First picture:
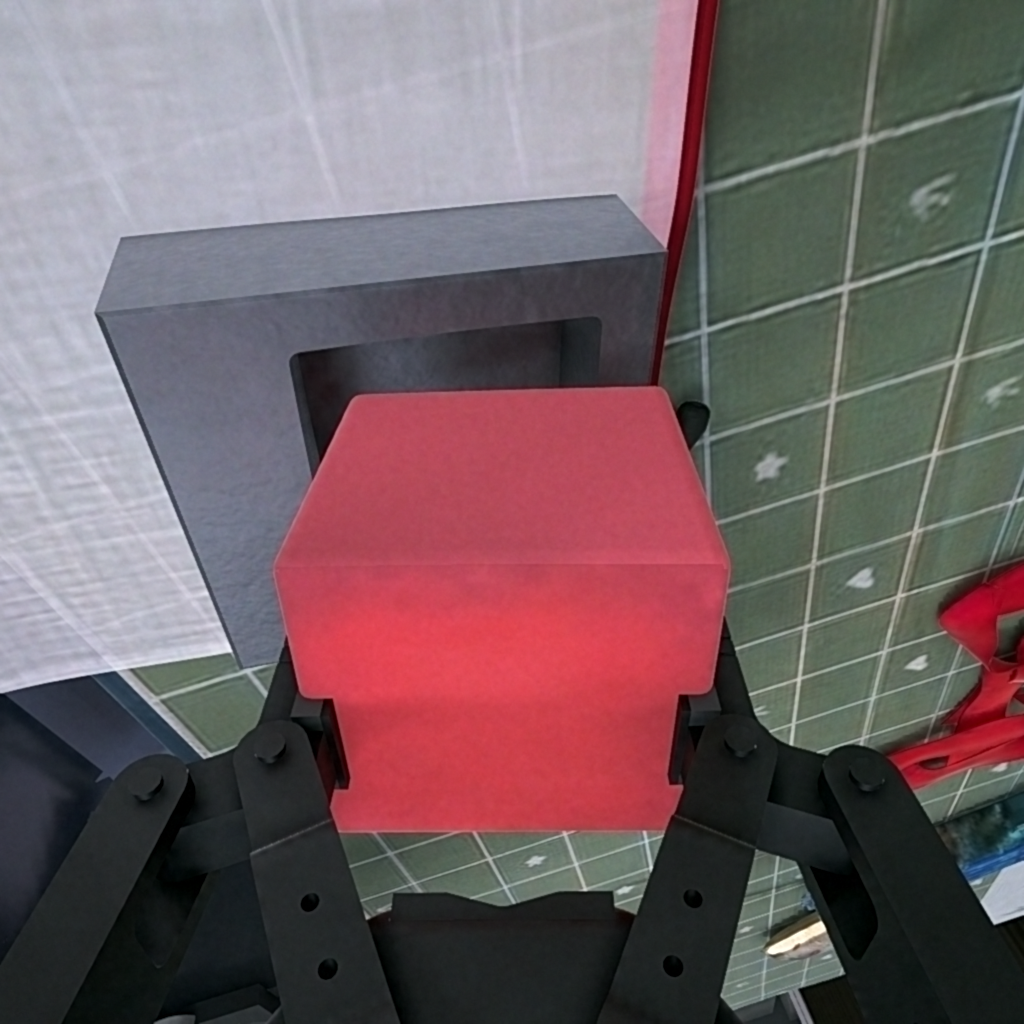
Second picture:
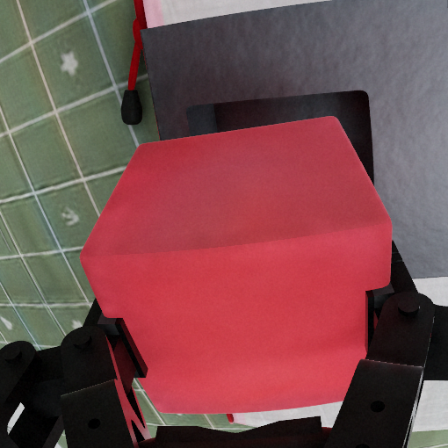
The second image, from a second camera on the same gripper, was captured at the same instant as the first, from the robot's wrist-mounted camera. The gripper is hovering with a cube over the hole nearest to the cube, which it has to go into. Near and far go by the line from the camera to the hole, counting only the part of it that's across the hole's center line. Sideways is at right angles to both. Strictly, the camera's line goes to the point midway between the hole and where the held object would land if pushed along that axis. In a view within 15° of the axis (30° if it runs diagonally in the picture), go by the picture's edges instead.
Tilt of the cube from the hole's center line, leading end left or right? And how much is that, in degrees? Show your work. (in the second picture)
Leading end at (250, 211)
50 mm back along its center line: (250, 304)
If it were straight, that would be at (207, 286)
The difference has a component of 46.1 px right
At about 3.46 px/mm, that's 46.1 / 3.46 = 13.3 mm
Its back end leans asin(13.3 / 50) = 15° that way, so its leading end points left
Final answer: 15 deg left
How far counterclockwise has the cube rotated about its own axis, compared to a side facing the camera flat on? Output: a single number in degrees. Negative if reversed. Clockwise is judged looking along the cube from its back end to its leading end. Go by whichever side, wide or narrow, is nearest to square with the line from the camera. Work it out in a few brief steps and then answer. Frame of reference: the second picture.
Across its leading end, its midline runs from (160, 221) to (342, 197)
Square to the camera, that would run from (157, 210) to (342, 209)
So it's rolled about 8° counterclockwise
Final answer: 8
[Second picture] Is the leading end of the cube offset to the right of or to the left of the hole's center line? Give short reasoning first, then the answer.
Leading end at (250, 211), hole at (283, 184)
Gap along the axis ≈ 25.8 mm
Pushed straight in, it lands at (264, 185)
Its miss has a component of 16.6 px left
Scale that way ≈ 2.3 px/mm
Offset = 16.6 / 2.3 = 7.2 mm
Final answer: Left
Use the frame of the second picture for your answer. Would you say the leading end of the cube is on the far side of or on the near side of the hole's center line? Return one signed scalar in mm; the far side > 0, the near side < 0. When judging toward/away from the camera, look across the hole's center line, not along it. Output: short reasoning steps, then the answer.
The second picture: leading end at (250, 211), hole at (283, 184)
The first picture: leading end at (508, 513), hole at (456, 456)
Let g be the gap along the axis, d the offset away from the second picture's camera, and s the offset to the right in the second picture
s ≈ -7.2 mm
In the second picture it looks 14.8 mm out along the axis: 0.42 g + 0.9 d + 0.04 s = 14.8
In the first picture it looks 17.2 mm out along the axis: 0.63 g - 0.59 d - 0.51 s = 17.2
Solving: g = 25.9 mm, d = 4.7 mm
Final answer: 4.7
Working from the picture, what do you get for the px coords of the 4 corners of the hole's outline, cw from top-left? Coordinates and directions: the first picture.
(281, 352), (603, 313), (585, 533), (334, 576)
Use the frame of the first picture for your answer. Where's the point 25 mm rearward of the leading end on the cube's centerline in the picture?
(507, 576)
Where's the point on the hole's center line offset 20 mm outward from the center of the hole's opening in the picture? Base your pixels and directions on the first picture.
(470, 504)
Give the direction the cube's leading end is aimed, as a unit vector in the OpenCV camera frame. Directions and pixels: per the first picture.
[0.00, -0.56, 0.83]
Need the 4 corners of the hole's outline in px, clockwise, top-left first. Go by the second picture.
(184, 106), (368, 89), (376, 256), (213, 257)
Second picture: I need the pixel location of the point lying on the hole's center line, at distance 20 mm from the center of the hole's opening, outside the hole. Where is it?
(274, 203)
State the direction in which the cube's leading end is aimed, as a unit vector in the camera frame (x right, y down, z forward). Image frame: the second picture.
[0.02, -0.38, 0.93]
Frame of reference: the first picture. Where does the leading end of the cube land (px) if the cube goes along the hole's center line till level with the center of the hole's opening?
(487, 451)
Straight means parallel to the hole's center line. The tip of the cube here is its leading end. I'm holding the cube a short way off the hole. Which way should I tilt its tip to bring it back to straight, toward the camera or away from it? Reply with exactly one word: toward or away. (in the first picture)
toward
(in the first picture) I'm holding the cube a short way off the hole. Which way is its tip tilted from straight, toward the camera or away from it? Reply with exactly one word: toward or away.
away
